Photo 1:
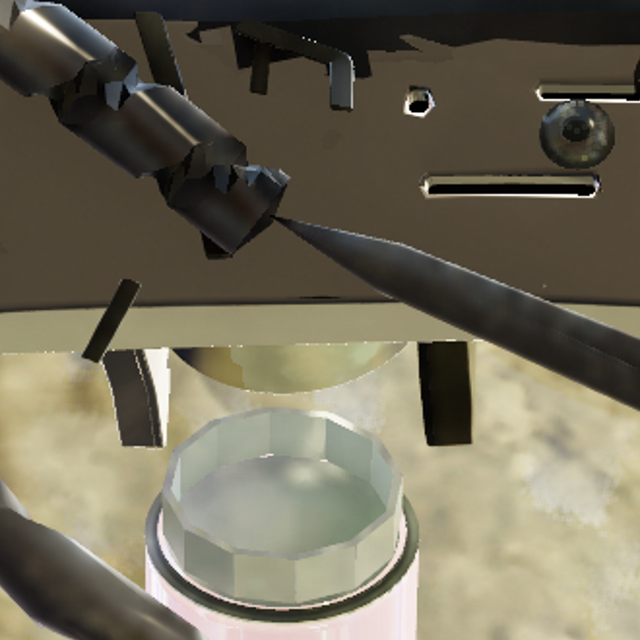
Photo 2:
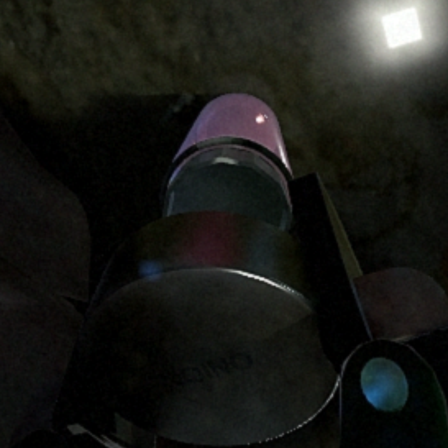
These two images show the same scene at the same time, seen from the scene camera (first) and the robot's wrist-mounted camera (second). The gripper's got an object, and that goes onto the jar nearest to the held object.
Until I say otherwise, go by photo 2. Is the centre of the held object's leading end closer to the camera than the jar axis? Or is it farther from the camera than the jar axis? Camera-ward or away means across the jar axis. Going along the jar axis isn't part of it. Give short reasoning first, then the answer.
Photo 2: leading end at [214, 302], jar at [225, 220]
Photo 1: leading end at [292, 286], jar at [282, 482]
Let g be the gap along the axis, d the offset away from photo 2's camera, and s the offset to the right in photo 2
s ≈ -0.1 mm
In photo 2 it looks 15.2 mm out along the axis: 0.47 g + 0.88 d = 15.2
In photo 1 it looks 29.5 mm out along the axis: 0.77 g - 0.52 d - 0.37 s = 29.5
Solving: g = 36.7 mm, d = -2.3 mm
So: Closer
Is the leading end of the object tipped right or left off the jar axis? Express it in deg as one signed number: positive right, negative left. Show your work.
Leading end at [214, 302]
10 mm back along its center line: [209, 352]
If it were straight, that would be at [208, 343]
The difference has a component of 1.9 px right
At about 5.94 px/mm, that's 1.9 / 5.94 = 0.3 mm
Its rear end leans asin(0.3 / 10) = 2° that way, so its leading end points left
So: -2
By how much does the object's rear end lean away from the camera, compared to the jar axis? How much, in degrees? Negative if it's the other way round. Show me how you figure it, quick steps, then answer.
Leading end at [214, 302]
10 mm back along its center line: [209, 352]
If it were straight, that would be at [208, 343]
The difference has a component of 9.9 px farther from the camera
At about 5.13 px/mm, that's 9.9 / 5.13 = 1.9 mm
Its rear end leans asin(1.9 / 10) = 11° that way, so its leading end points closer to the camera
So: 11
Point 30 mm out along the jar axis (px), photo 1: [283, 329]
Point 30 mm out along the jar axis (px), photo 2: [216, 290]
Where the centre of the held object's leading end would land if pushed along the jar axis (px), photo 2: [226, 212]
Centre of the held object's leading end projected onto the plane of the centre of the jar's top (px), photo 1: [290, 473]
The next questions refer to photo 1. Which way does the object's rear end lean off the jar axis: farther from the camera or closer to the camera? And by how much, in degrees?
10° closer
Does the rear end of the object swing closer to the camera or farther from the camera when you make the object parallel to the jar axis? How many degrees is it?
10° farther
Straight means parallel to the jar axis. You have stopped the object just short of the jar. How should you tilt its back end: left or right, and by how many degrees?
Right, 5°
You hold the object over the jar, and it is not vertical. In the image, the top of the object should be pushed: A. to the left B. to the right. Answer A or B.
B
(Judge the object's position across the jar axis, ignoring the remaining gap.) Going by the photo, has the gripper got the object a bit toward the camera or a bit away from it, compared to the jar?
A bit away from the camera, 2.0 mm.
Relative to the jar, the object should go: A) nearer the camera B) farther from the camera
A
